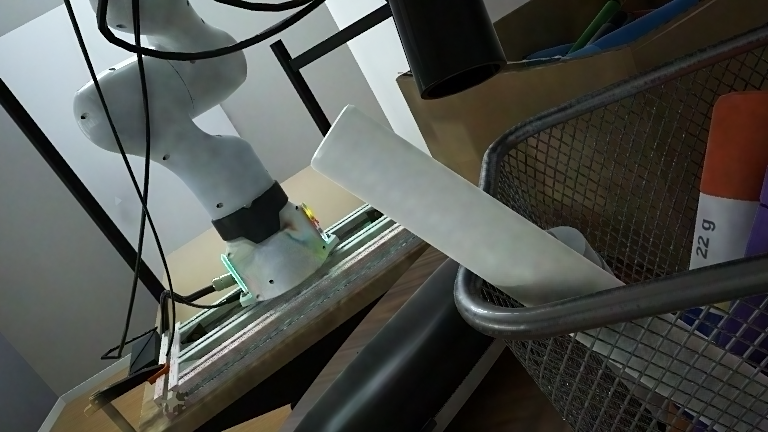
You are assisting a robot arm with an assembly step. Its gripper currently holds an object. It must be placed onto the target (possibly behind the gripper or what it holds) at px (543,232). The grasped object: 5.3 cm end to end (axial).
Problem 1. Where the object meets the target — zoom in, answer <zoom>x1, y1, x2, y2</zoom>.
<zoom>310, 0, 690, 380</zoom>
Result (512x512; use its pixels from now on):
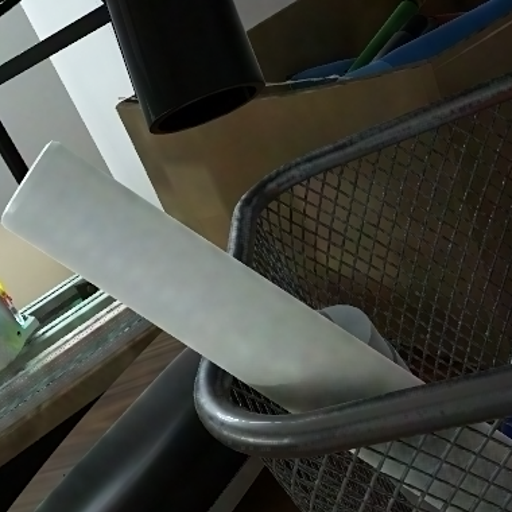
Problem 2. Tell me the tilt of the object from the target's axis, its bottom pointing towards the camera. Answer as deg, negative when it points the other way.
24
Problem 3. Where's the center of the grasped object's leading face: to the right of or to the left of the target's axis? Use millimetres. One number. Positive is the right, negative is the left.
-2.6
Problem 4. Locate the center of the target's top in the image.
(314, 313)
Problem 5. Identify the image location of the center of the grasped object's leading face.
(206, 109)
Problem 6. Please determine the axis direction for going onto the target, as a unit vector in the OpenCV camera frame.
[0.46, 0.82, 0.35]
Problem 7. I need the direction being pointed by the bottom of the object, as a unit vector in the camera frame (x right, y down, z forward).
[0.33, 0.94, -0.04]
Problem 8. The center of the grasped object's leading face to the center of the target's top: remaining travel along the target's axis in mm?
39.4 mm
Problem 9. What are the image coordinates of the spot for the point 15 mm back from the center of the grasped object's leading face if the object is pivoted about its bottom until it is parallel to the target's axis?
(164, 15)
